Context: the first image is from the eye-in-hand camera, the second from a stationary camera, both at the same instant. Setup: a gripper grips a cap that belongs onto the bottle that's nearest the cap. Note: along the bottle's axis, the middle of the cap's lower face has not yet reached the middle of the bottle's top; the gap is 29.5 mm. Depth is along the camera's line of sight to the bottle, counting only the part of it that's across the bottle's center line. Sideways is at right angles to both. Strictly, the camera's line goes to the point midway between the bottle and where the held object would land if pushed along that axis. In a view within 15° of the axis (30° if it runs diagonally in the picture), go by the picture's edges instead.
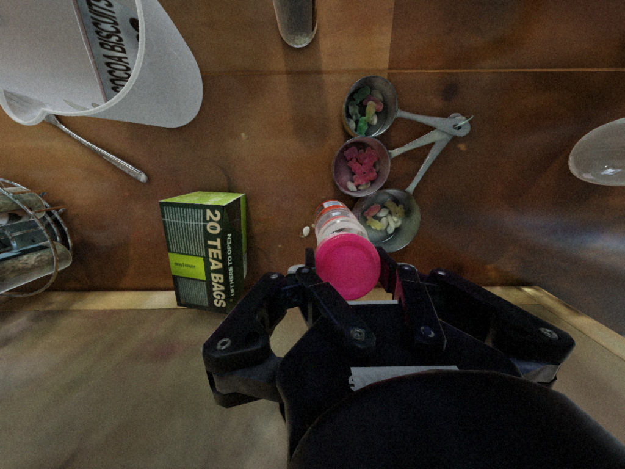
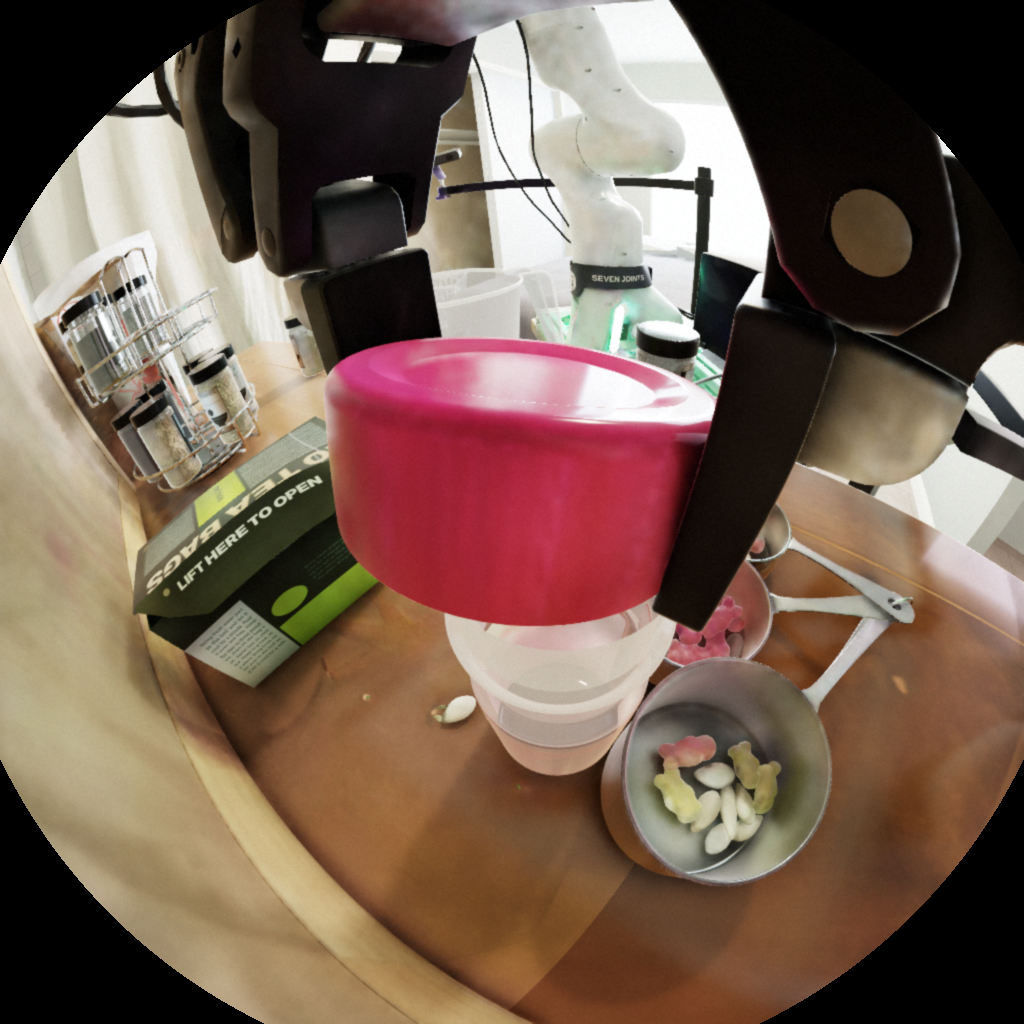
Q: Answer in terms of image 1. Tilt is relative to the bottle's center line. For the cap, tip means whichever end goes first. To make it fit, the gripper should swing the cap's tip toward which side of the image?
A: Right

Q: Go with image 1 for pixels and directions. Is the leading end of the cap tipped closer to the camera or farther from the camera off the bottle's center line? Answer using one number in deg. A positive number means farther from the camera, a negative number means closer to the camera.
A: 15.1

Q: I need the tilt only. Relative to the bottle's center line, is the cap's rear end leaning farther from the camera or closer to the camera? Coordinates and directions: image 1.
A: closer

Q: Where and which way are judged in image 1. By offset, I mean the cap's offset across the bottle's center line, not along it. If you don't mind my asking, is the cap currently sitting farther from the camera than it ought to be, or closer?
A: farther

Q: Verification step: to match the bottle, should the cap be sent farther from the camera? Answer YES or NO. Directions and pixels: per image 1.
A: NO

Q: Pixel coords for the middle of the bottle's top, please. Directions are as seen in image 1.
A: [343, 243]

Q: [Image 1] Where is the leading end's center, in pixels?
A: [343, 262]

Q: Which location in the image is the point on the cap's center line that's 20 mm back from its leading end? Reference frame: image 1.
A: [347, 268]

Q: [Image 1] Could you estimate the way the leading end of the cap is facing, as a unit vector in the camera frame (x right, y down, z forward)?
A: [-0.02, -0.05, 1.00]

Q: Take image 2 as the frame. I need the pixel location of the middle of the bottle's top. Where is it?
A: [561, 589]

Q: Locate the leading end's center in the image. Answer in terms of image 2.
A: [516, 493]

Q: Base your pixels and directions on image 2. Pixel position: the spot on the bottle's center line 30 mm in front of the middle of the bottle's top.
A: [560, 479]

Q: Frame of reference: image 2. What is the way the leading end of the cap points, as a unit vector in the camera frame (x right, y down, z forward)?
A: [-0.08, 0.84, 0.53]

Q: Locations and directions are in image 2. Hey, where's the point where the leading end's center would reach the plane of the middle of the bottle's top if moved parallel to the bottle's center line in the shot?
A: [528, 598]

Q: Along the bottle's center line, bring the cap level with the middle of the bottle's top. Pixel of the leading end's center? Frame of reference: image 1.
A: [338, 249]

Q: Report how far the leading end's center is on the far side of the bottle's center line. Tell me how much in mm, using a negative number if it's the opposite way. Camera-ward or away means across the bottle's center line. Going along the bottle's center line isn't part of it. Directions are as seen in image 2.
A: -1.9

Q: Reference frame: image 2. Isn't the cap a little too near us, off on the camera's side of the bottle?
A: Yes
